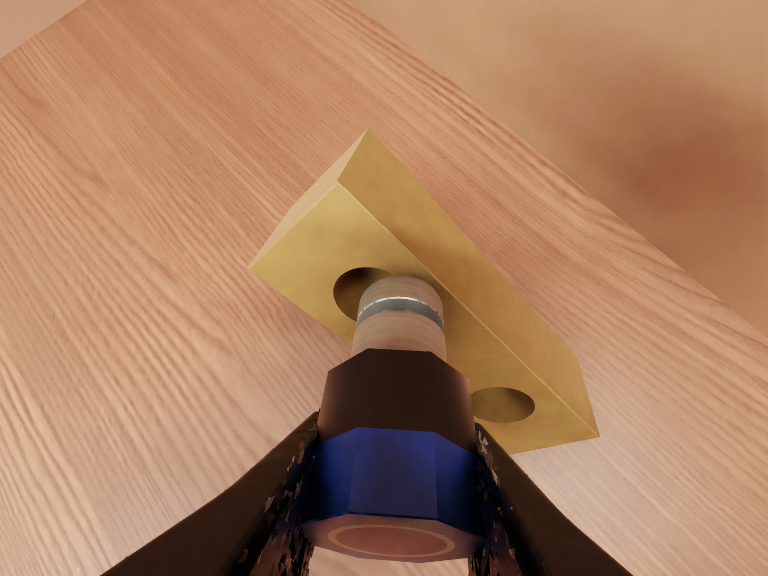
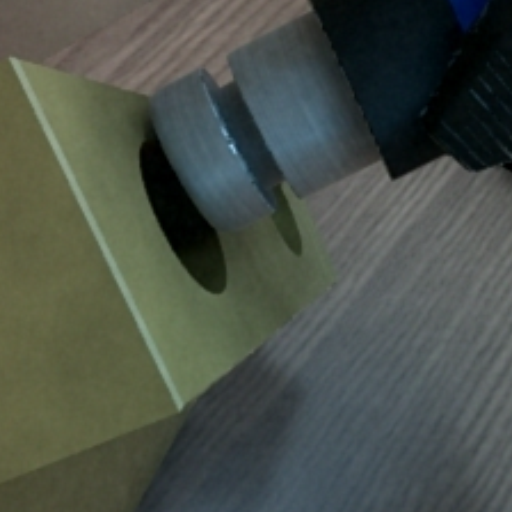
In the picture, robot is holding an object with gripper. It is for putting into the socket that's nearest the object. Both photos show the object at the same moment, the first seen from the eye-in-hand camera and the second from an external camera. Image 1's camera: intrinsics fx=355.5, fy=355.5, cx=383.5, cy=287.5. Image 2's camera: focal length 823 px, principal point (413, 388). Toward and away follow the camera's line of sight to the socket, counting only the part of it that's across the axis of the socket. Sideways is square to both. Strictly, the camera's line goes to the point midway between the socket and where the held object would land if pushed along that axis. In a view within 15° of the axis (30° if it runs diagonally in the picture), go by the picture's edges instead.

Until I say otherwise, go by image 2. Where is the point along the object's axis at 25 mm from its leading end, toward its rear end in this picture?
(319, 101)
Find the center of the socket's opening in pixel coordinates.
(186, 218)
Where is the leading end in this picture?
(188, 167)
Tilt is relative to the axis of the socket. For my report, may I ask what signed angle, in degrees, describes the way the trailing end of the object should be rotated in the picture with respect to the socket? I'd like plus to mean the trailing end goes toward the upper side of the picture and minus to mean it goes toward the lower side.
-3°
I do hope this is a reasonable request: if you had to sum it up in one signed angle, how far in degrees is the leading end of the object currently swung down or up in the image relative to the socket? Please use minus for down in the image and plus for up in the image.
-3°
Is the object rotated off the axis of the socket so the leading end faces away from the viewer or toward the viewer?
Toward
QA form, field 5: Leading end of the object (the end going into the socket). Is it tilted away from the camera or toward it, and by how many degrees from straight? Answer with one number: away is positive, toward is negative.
-5°
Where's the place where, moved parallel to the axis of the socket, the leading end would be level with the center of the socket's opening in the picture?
(176, 173)
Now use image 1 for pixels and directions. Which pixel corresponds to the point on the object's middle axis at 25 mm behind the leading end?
(397, 371)
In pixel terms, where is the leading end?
(400, 304)
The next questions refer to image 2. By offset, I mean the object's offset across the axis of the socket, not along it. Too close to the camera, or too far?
Too far.
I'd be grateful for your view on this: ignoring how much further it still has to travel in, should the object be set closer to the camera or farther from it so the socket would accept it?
closer
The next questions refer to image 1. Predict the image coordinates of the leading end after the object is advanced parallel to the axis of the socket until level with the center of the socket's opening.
(401, 299)
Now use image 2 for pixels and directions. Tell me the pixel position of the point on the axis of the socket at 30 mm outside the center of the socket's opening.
(350, 147)
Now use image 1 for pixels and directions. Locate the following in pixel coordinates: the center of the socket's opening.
(373, 299)
